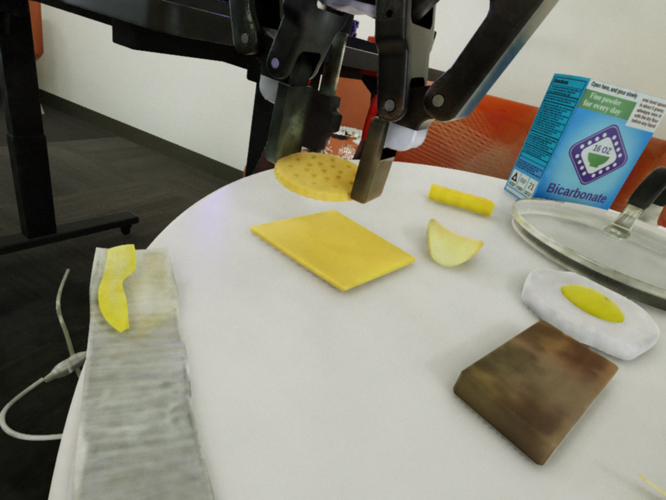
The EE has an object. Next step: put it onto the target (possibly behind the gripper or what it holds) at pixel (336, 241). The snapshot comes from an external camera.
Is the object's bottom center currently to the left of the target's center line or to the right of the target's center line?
left
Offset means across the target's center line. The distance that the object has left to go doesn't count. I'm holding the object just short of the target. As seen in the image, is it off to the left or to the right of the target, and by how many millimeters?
To the left, 14.7 mm
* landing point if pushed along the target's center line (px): [309, 234]
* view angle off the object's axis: 66°
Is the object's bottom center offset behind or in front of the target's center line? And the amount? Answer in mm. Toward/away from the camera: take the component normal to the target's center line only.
1.6 mm behind
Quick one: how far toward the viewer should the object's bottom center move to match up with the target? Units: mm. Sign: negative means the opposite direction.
1.6
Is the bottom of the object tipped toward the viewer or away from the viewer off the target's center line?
away
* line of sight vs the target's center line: 65°
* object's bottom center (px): [322, 178]
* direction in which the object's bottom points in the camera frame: [-0.19, 0.81, 0.56]
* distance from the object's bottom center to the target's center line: 14.8 mm
